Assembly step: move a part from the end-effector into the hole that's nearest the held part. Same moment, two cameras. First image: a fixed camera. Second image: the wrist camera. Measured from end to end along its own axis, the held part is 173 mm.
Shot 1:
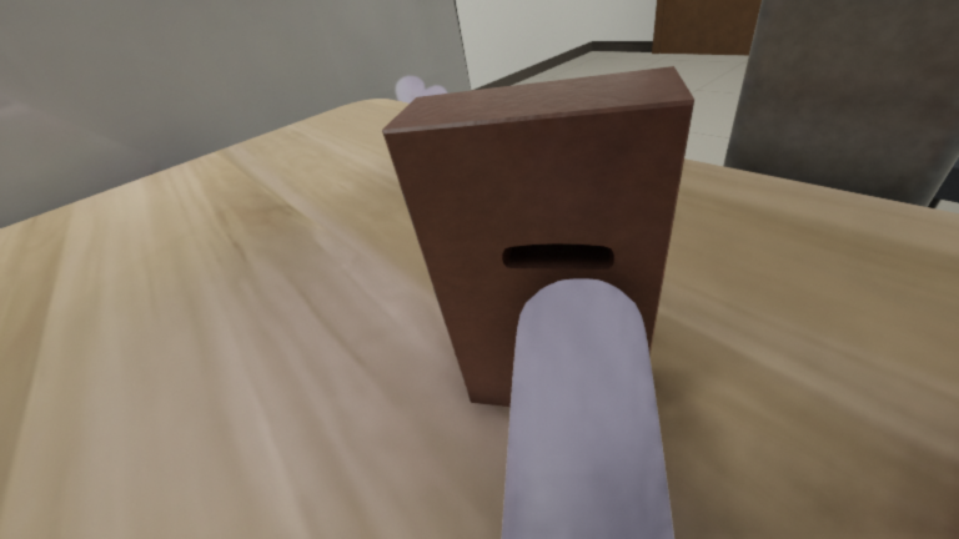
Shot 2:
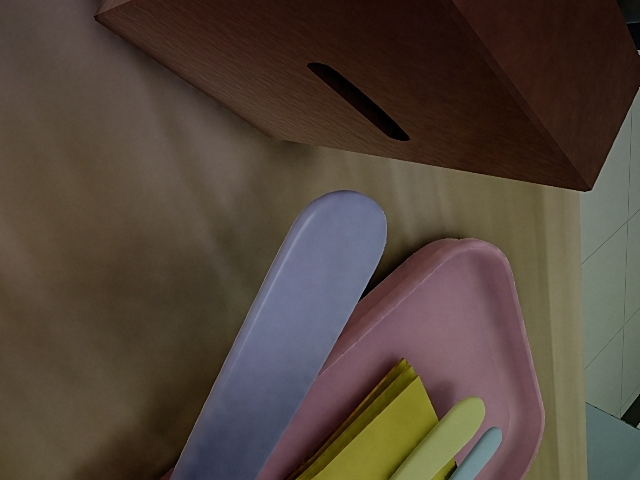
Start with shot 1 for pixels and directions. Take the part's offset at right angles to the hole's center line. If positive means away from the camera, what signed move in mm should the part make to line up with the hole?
+5 mm
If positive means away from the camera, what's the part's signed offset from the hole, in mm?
-5 mm
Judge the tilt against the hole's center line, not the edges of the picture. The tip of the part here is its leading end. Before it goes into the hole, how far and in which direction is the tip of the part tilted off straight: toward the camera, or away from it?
5° toward the camera
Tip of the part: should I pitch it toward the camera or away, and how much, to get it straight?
Away, 5°
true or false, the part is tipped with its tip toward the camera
true
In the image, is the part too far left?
No
